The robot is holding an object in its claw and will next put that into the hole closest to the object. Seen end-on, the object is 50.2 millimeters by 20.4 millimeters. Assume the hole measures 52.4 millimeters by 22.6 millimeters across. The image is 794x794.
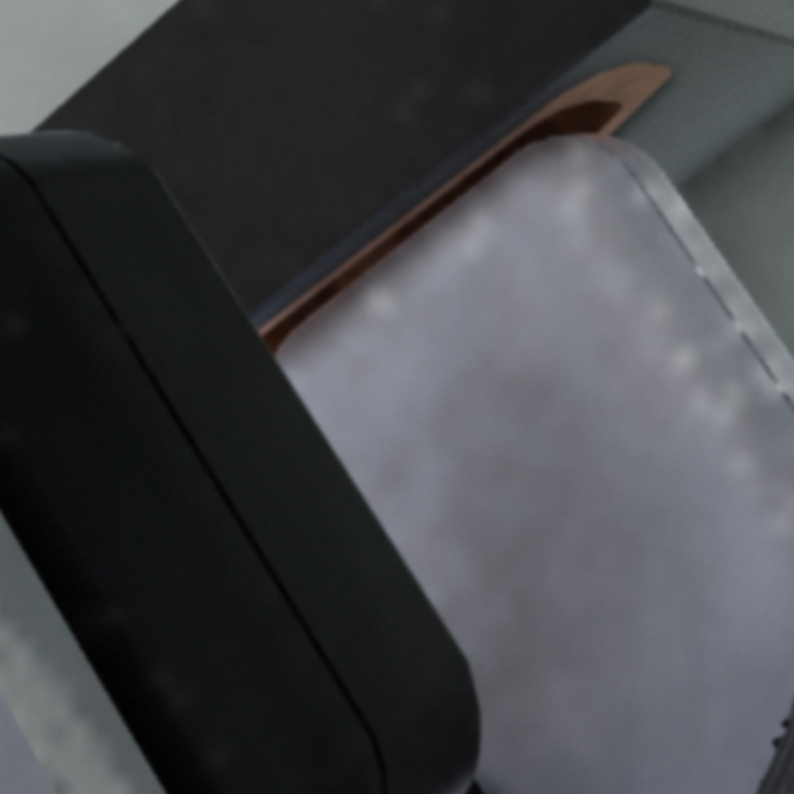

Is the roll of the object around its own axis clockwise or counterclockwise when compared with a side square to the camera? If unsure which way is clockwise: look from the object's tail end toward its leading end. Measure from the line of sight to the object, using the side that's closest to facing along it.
counterclockwise

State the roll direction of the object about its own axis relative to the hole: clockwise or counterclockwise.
counterclockwise

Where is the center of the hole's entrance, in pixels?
(423, 241)

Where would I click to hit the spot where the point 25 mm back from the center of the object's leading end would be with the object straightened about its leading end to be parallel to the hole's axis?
(546, 438)

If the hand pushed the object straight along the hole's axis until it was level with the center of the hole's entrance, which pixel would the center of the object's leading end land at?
(414, 230)

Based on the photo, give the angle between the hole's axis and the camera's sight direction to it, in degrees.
77

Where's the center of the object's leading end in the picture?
(418, 237)

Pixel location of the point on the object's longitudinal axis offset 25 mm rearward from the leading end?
(546, 438)

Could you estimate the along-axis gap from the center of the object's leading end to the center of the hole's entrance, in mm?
0.9

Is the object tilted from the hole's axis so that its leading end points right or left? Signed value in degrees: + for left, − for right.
0

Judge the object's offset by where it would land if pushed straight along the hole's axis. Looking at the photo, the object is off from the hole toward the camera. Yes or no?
Yes

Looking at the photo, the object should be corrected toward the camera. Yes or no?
No
